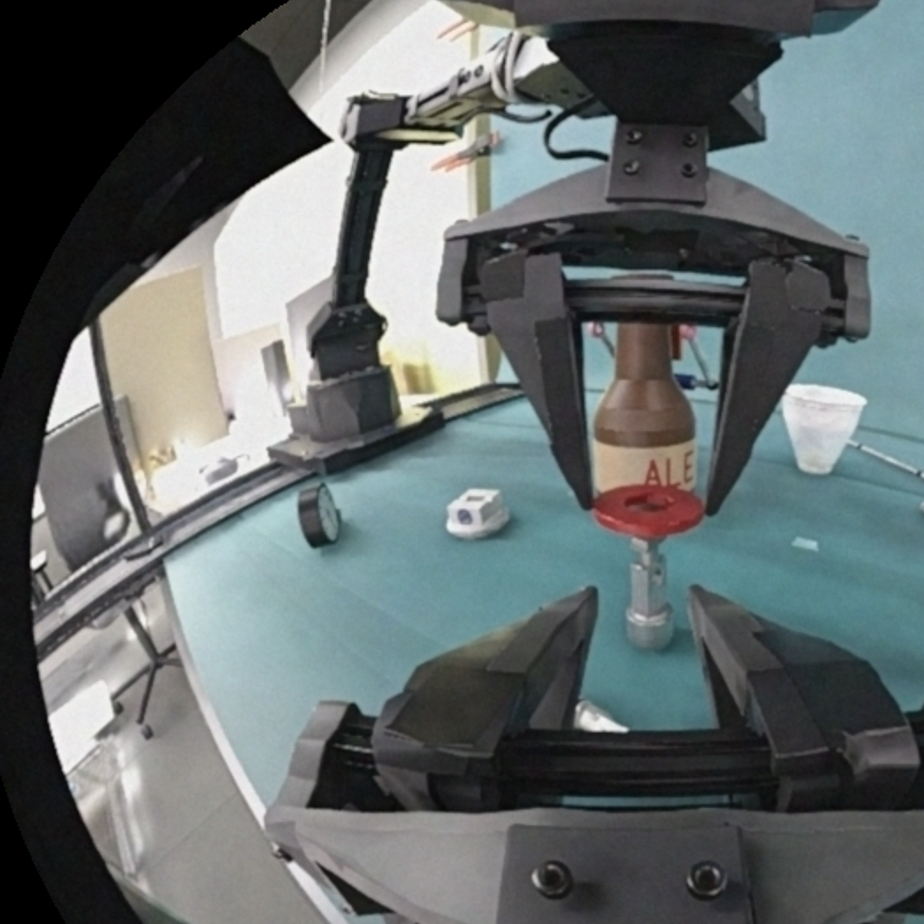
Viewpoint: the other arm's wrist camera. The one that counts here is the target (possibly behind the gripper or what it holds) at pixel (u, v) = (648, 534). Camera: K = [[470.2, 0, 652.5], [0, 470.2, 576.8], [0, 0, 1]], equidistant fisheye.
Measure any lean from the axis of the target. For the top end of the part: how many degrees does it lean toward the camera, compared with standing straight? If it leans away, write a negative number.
-2°

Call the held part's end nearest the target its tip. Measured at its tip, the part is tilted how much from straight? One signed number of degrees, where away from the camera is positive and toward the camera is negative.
-2°

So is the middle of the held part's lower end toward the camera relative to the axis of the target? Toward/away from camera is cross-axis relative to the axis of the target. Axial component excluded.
Yes

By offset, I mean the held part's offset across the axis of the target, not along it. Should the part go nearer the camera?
No

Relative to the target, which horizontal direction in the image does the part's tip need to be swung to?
Right
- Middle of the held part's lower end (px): (648, 513)
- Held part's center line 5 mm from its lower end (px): (648, 501)
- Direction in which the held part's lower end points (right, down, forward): [-0.02, 0.86, 0.51]
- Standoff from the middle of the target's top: 12.3 mm
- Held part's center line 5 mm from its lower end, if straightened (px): (648, 501)
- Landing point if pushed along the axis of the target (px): (648, 540)
